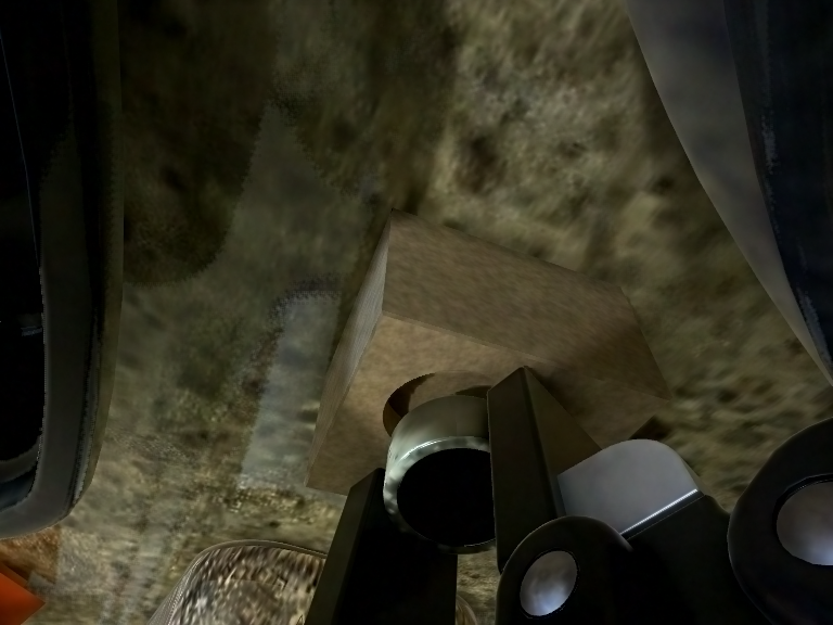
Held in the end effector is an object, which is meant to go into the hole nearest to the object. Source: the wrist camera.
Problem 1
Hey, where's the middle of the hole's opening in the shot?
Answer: (453, 419)
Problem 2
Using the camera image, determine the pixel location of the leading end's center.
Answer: (458, 453)
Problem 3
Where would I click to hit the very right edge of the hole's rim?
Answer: (524, 416)
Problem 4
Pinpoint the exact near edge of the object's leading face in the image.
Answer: (455, 394)
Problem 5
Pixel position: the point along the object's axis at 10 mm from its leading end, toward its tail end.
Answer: (460, 496)
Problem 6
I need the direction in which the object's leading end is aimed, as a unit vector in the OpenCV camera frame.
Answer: [0.03, -0.41, 0.91]
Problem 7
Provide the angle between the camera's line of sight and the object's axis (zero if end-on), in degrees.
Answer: 40
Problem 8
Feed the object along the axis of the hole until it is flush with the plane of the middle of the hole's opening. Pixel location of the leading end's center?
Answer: (456, 431)
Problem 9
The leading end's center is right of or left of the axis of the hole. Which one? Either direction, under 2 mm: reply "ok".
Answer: ok
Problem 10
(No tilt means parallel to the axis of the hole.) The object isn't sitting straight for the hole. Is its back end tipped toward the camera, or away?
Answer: Toward
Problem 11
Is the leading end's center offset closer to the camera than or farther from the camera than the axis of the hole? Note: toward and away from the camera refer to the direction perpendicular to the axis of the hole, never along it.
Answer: Farther
